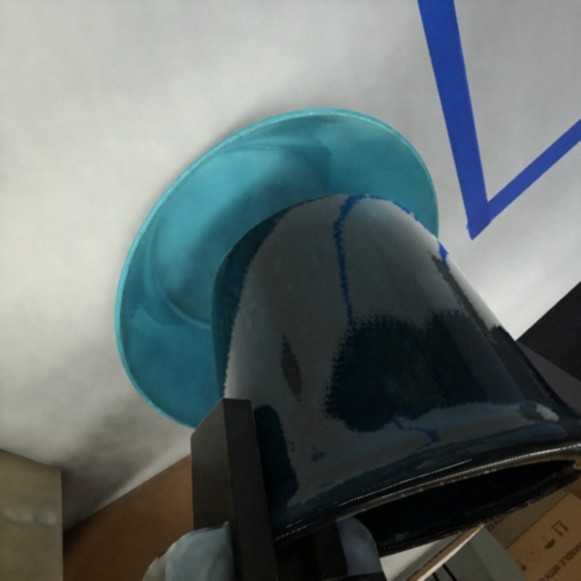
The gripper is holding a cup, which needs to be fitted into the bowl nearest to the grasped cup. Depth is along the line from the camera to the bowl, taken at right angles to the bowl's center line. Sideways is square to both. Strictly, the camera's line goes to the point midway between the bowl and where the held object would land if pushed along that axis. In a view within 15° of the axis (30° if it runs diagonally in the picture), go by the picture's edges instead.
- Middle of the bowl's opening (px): [305, 302]
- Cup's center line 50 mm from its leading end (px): [362, 390]
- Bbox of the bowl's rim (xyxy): [121, 117, 436, 430]
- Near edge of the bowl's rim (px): [178, 183]
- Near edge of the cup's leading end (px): [257, 220]
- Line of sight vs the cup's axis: 50°
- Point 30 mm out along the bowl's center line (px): [338, 337]
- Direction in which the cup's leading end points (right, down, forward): [-0.22, -0.72, 0.66]
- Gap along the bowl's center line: 18 mm
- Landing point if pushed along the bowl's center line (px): [302, 268]
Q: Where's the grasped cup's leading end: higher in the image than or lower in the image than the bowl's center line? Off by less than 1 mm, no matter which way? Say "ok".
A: Higher
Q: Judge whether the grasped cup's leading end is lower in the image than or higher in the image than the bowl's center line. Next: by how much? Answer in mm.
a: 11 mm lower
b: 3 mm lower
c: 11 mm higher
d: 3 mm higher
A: c
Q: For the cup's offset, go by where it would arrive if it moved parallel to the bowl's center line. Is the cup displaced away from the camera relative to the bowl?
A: No
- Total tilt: 20°
